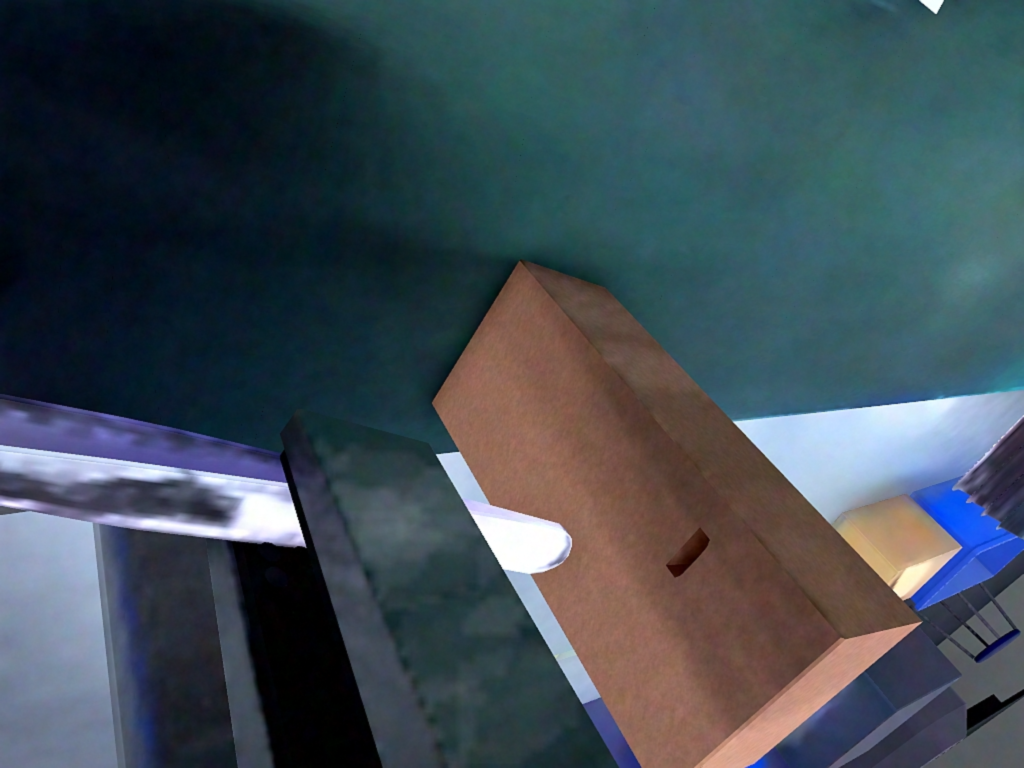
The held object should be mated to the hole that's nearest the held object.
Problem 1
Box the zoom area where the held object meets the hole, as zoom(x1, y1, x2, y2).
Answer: zoom(430, 360, 790, 720)
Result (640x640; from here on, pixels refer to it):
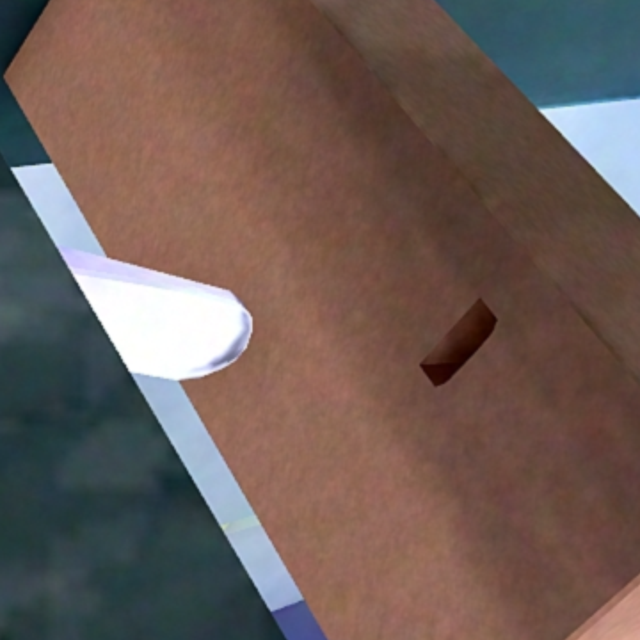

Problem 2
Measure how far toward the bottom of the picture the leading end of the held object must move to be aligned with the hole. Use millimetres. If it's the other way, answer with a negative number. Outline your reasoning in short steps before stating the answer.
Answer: Leading end at (235, 344), hole at (459, 345)
Gap along the axis ≈ 29.8 mm
Pushed straight in, it lands at (415, 338)
Its miss has a component of 8.1 px toward the top of the picture
Scale that way ≈ 9.12 px/mm
Offset = 8.1 / 9.12 = 0.9 mm
=> 0.9

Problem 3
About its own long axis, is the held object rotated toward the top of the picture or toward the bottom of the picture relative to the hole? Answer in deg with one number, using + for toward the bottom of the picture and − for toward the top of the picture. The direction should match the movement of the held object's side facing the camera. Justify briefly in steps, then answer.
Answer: Across its leading end, its midline runs from (213, 369) to (258, 317)
Matched to the hole, that would run from (213, 368) to (259, 318)
So it's rolled about 2° toward the top of the picture
=> -2

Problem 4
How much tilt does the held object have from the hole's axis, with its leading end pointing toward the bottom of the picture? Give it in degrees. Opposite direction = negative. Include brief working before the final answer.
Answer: Leading end at (235, 344)
10 mm back along its center line: (164, 330)
If it were straight, that would be at (162, 346)
The difference has a component of 15.6 px toward the top of the picture
At about 10.89 px/mm, that's 15.6 / 10.89 = 1.4 mm
Its back end leans asin(1.4 / 10) = 8° that way, so its leading end points toward the bottom of the picture
=> 8

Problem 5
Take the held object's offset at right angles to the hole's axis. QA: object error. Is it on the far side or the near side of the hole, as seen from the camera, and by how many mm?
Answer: Far side, 5.8 mm
